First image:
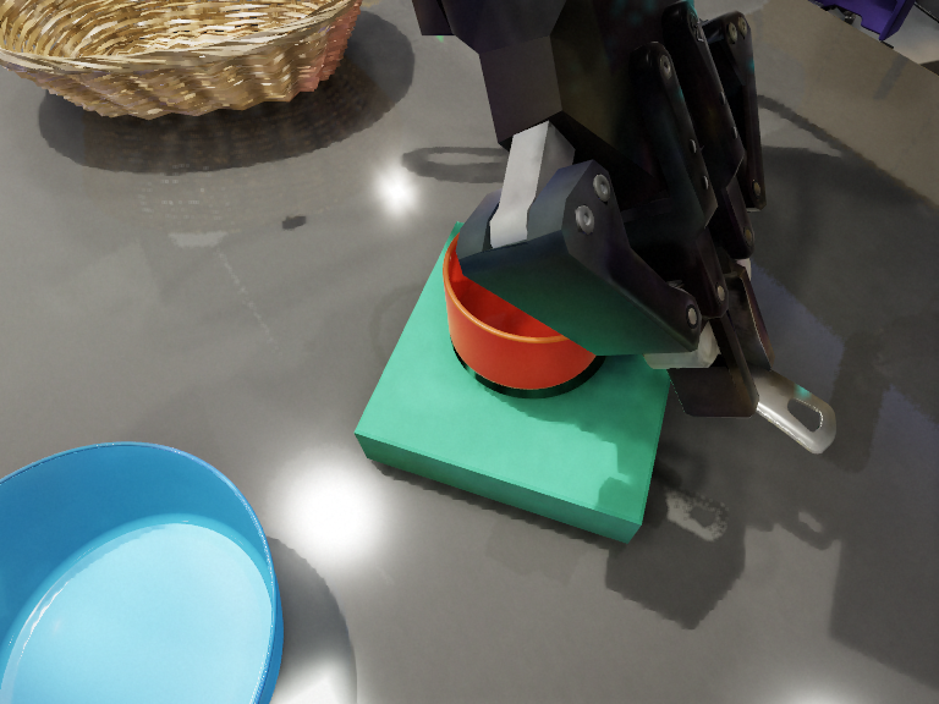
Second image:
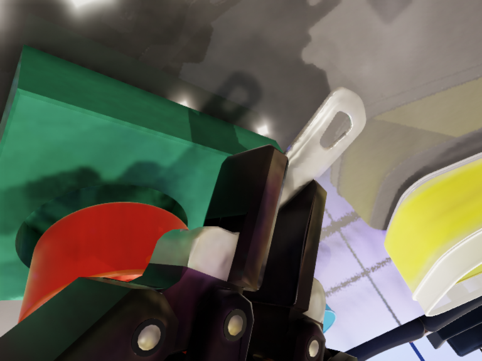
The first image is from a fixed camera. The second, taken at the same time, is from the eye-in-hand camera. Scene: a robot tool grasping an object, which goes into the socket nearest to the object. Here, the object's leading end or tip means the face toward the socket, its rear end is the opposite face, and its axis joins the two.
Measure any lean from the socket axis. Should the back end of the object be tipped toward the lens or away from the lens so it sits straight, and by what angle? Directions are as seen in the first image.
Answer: Toward the lens, 4°

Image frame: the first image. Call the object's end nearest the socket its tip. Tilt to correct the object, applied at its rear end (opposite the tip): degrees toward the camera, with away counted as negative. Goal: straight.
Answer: 4°

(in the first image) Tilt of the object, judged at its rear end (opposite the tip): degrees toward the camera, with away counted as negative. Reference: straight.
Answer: -4°

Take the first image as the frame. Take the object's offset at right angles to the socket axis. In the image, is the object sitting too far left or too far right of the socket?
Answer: Left

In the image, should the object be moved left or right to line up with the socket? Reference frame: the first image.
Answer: Right

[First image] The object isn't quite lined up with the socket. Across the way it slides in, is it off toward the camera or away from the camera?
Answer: toward

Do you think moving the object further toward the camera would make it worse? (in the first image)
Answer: Yes

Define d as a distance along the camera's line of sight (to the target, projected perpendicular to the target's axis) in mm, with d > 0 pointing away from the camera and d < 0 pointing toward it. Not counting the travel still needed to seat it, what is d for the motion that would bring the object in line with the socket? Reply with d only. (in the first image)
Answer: 3.4

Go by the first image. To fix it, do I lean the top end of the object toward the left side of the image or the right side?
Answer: Left side
